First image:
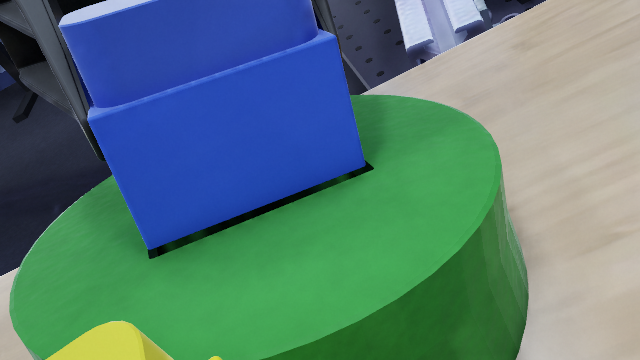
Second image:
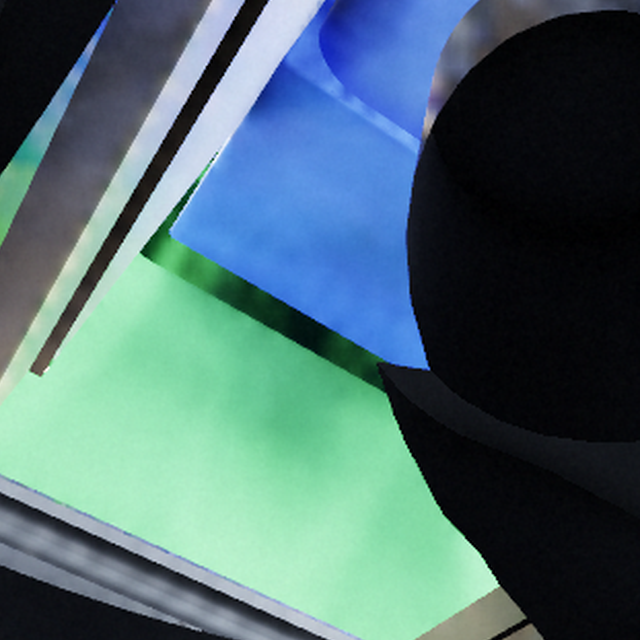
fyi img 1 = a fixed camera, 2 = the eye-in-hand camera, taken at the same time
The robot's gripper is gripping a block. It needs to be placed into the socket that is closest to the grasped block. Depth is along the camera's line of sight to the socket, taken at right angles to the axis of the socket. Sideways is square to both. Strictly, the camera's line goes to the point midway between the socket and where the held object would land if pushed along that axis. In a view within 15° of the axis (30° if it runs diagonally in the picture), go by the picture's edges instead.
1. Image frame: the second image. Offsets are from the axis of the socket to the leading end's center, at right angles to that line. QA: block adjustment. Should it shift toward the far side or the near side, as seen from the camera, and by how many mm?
Near side, 1.8 mm
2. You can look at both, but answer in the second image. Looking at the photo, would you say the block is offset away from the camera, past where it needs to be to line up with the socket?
Yes
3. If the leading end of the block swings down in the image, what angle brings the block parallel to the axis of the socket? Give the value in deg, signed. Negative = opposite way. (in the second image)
-1
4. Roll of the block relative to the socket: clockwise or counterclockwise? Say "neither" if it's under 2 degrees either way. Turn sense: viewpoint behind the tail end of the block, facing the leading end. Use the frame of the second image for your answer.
neither
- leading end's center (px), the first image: x=249, y=184
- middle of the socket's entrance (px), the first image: x=252, y=189
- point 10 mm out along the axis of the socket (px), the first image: x=242, y=159
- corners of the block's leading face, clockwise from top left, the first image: x=141, y=201, x=328, y=131, x=367, y=166, x=148, y=251
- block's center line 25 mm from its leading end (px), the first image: x=222, y=107
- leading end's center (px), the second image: x=373, y=268
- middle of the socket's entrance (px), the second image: x=360, y=281
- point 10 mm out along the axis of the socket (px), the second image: x=391, y=252
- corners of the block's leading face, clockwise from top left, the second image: x=243, y=112, x=527, y=293, x=509, y=432, x=166, y=235
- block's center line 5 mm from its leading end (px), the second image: x=389, y=254
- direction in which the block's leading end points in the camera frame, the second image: [-0.55, 0.53, 0.65]
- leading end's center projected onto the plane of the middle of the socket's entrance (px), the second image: x=366, y=276
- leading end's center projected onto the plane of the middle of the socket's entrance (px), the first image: x=251, y=192
